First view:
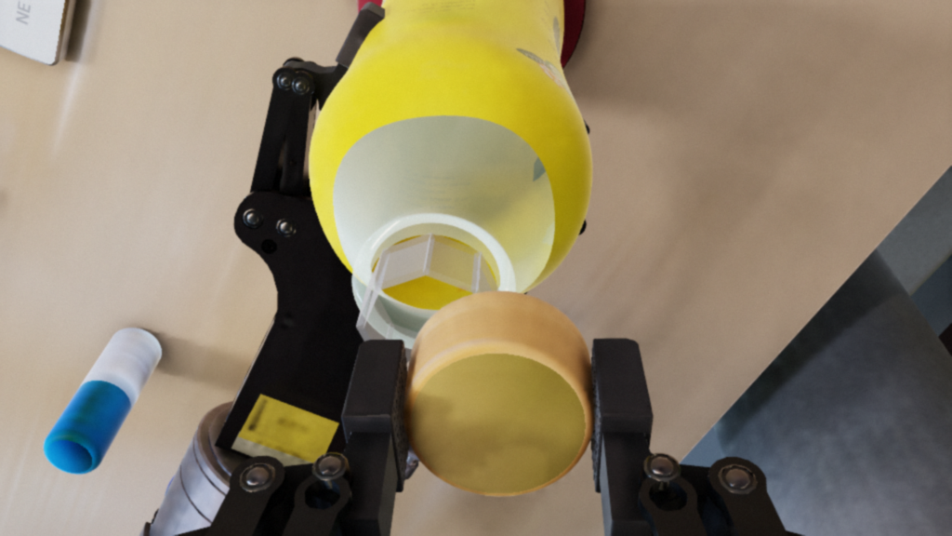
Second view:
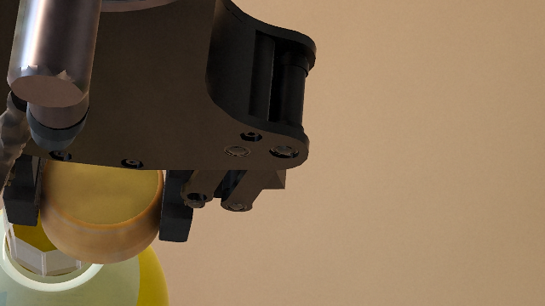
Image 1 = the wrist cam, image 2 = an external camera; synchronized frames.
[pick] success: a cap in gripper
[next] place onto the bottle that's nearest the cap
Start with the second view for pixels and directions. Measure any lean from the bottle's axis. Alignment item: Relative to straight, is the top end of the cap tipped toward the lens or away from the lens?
The top end is tipped 5° away from the lens.

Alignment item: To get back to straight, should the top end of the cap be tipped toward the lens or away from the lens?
The top end should be tipped 5° toward the lens.

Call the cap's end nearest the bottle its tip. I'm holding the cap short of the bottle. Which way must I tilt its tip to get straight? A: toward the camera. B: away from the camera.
B

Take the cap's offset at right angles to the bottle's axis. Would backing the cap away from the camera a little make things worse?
No

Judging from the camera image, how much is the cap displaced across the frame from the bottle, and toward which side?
13 mm toward the right

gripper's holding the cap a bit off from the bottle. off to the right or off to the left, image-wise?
to the right
